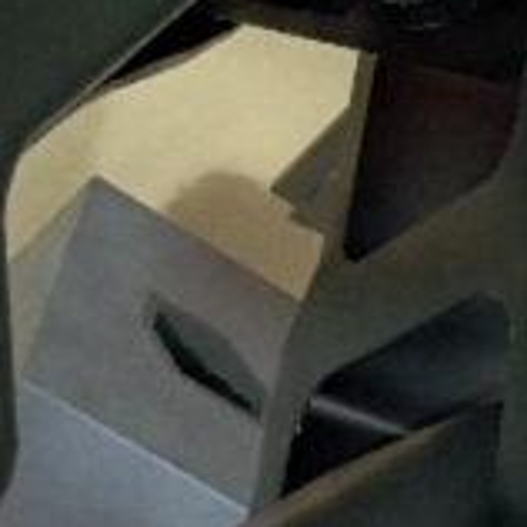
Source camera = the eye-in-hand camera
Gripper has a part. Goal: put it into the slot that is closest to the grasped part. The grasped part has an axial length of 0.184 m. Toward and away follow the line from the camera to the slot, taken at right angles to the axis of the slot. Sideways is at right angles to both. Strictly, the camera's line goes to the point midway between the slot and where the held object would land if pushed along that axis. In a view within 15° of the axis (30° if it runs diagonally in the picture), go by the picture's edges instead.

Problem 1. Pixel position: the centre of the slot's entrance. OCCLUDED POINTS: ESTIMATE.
(209,360)
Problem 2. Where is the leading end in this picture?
(304,215)
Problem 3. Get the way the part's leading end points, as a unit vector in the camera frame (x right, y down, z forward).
[-0.47, 0.43, 0.77]
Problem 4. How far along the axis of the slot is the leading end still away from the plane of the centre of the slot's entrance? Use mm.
21.7 mm
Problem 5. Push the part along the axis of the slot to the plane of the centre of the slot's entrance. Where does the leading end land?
(190,317)
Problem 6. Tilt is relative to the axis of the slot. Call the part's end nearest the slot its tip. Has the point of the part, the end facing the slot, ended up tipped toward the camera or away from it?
Away from it
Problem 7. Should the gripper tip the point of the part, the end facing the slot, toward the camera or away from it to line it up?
Toward the camera
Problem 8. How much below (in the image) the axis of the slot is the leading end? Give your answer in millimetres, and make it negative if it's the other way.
-4.7
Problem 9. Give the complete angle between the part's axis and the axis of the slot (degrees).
9°
